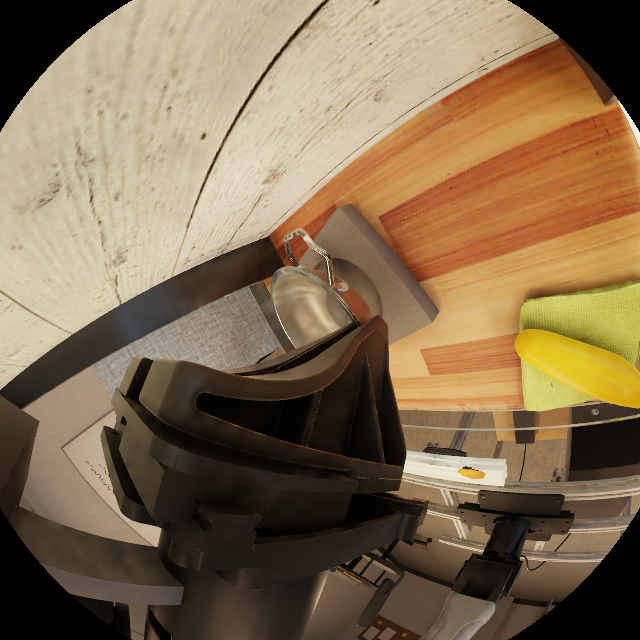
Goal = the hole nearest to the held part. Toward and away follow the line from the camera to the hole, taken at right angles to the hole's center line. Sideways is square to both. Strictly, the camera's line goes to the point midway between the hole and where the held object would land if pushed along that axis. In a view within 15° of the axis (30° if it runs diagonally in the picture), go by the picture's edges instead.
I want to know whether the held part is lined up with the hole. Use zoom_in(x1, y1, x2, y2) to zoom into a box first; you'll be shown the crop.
zoom_in(220, 130, 500, 410)
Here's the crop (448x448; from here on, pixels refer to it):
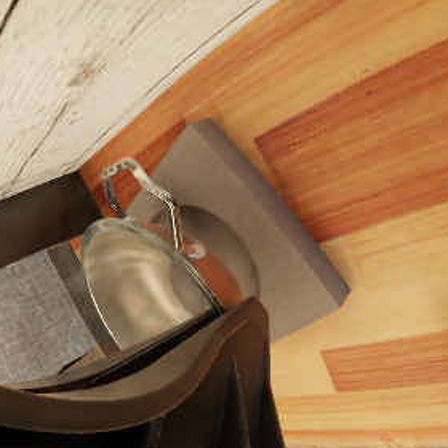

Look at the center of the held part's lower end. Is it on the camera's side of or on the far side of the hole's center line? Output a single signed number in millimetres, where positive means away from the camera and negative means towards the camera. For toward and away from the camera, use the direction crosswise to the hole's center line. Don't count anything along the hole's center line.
-28.7

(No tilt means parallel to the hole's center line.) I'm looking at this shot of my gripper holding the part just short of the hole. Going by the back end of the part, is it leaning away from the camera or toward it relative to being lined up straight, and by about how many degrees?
Away from the camera, 10°

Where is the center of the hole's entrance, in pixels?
(196, 273)

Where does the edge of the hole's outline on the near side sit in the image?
(240, 238)

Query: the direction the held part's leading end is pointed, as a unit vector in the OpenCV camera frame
[0.71, -0.53, 0.47]

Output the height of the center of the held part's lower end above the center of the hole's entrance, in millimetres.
32.5

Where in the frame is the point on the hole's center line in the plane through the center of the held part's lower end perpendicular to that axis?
(158, 301)

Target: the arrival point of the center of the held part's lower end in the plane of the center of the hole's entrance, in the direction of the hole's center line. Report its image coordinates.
(237, 262)

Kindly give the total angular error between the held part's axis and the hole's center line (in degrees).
10
